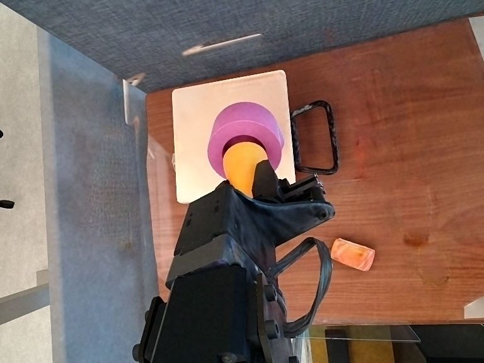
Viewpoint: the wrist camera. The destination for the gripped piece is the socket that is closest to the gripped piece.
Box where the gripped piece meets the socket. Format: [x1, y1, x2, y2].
[210, 110, 310, 210]
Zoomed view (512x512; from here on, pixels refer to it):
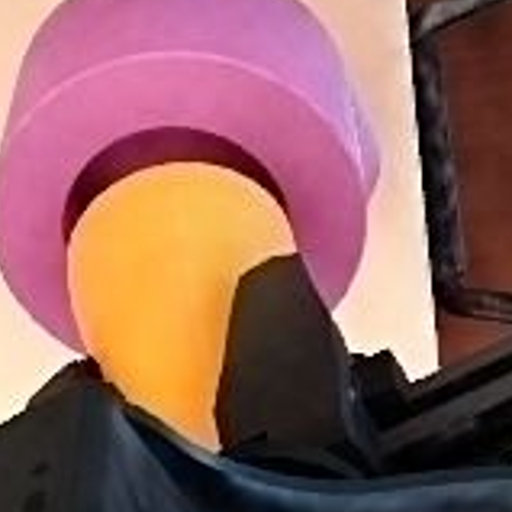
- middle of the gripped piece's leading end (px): (180, 251)
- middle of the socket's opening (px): (176, 230)
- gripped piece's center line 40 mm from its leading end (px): (212, 434)
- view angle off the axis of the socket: 32.0°
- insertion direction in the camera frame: [0.03, -0.61, 0.79]
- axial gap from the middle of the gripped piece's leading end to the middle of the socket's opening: 6 mm
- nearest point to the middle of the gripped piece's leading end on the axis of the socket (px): (175, 251)
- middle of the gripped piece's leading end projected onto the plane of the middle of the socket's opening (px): (181, 230)

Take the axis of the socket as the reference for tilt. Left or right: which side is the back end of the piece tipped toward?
Right

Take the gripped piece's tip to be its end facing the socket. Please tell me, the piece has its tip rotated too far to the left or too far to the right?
Too far to the left.

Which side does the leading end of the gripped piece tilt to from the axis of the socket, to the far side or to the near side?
near side

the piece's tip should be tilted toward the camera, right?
no

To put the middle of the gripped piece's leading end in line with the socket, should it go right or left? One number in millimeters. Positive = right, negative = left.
-1
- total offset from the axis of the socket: 1 mm
